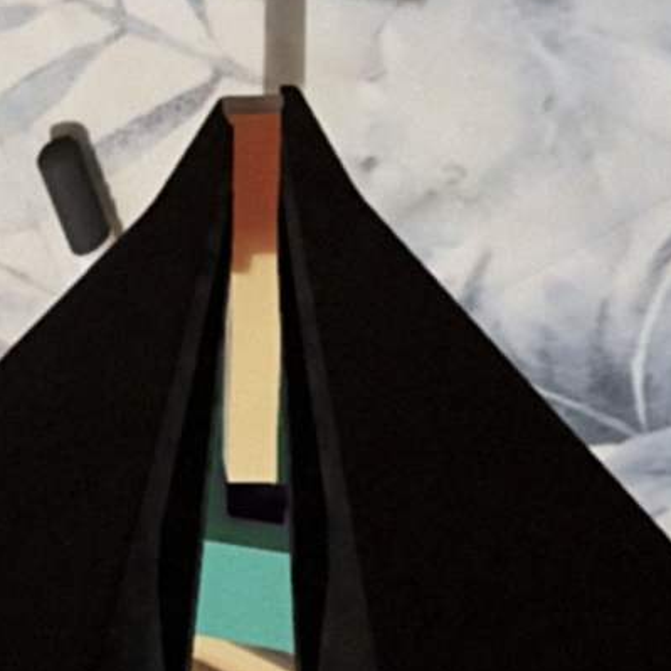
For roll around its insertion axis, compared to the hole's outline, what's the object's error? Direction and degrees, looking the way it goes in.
Counterclockwise 6°
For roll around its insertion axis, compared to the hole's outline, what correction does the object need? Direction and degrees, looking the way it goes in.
Clockwise 6°
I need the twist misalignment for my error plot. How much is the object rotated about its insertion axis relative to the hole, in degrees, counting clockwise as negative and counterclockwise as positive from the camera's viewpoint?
6°
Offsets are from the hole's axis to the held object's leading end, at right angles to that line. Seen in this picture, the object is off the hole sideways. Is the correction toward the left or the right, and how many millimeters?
Toward the right, 0.9 mm
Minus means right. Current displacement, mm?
0.9 mm
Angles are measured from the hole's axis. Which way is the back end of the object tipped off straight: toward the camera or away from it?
The back end is tipped toward the camera.
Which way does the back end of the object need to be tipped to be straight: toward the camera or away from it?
The back end needs to be tipped away from the camera.
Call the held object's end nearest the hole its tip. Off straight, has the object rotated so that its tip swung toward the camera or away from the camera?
Away from the camera
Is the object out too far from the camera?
No
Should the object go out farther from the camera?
Yes
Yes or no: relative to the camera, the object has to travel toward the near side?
No
